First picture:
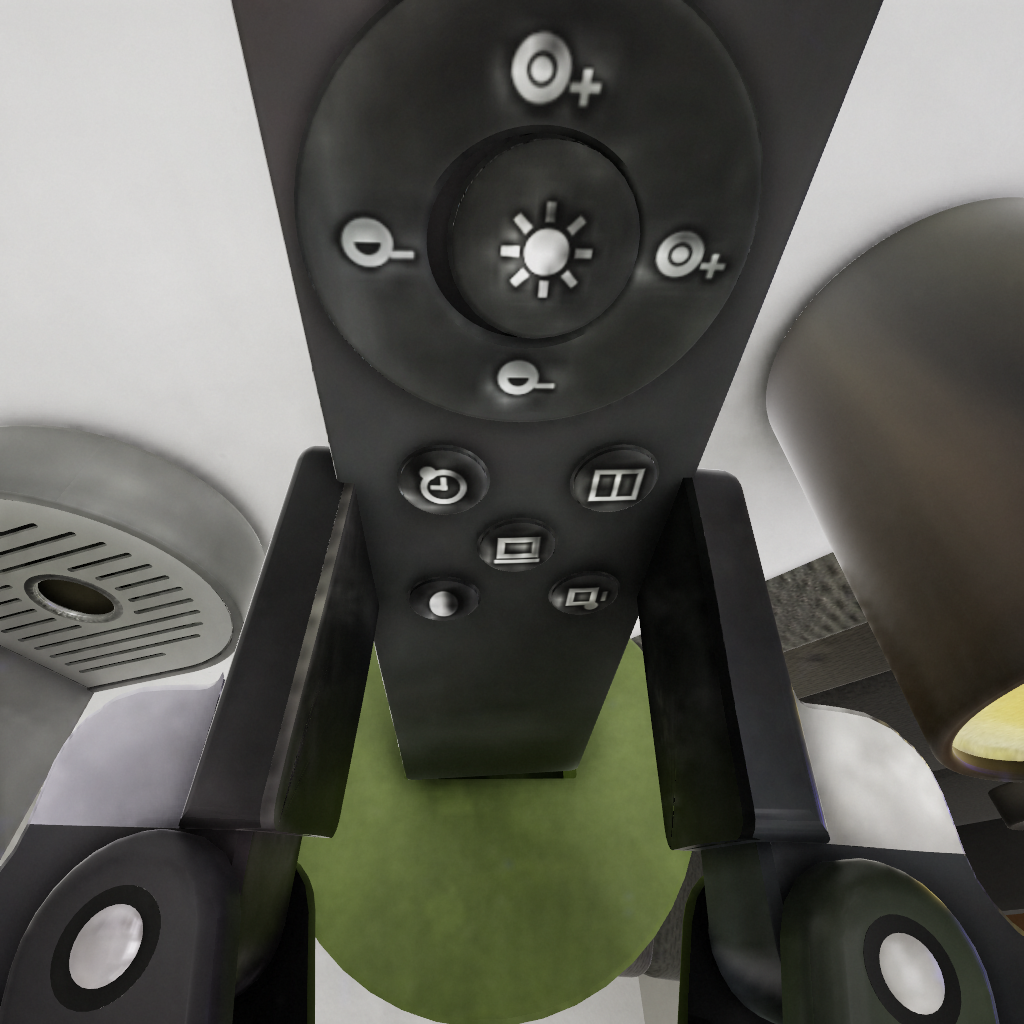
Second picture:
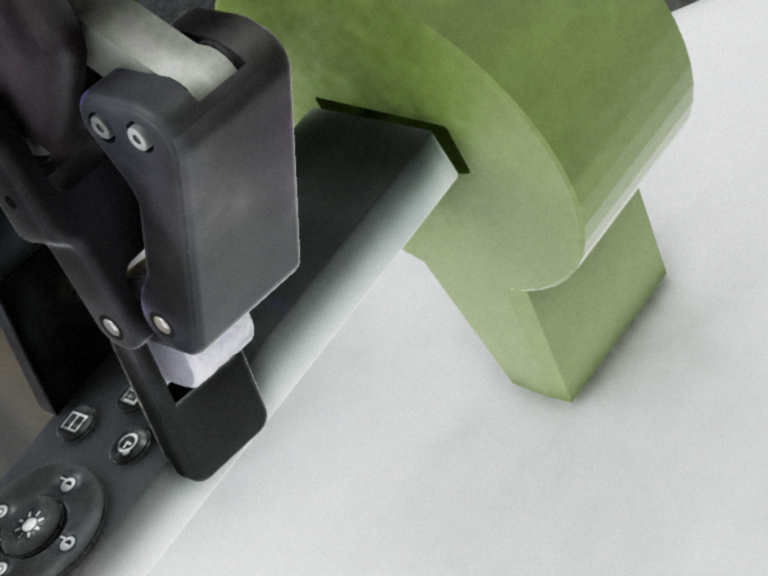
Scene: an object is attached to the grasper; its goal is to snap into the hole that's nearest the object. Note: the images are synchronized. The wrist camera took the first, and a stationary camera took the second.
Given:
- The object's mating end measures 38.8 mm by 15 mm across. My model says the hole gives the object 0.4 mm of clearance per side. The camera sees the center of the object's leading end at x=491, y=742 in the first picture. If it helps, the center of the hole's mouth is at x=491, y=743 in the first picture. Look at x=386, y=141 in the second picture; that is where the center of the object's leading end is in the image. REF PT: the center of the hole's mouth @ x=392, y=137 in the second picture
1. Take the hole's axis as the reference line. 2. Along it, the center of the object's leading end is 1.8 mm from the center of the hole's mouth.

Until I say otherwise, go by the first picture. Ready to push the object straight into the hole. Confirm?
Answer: Not yet. Turn the object 3° clockwise, as seen from its rear end. Then guide it straight in.

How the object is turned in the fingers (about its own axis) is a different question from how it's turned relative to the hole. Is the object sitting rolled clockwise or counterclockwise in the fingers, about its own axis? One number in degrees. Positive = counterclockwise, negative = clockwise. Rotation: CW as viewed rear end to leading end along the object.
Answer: 5
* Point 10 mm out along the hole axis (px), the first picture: x=492, y=726
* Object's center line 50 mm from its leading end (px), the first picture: x=502, y=623
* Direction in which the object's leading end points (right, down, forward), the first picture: [-0.06, 0.71, 0.70]
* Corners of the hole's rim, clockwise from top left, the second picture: x=313, y=96, x=445, y=126, x=474, y=178, x=343, y=146
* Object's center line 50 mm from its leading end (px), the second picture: x=247, y=313
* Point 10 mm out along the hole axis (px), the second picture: x=365, y=169
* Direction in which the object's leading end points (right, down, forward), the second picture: [0.58, -0.74, 0.36]
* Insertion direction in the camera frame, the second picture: [0.58, -0.72, 0.38]
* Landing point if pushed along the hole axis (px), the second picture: x=391, y=135
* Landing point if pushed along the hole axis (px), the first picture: x=491, y=745
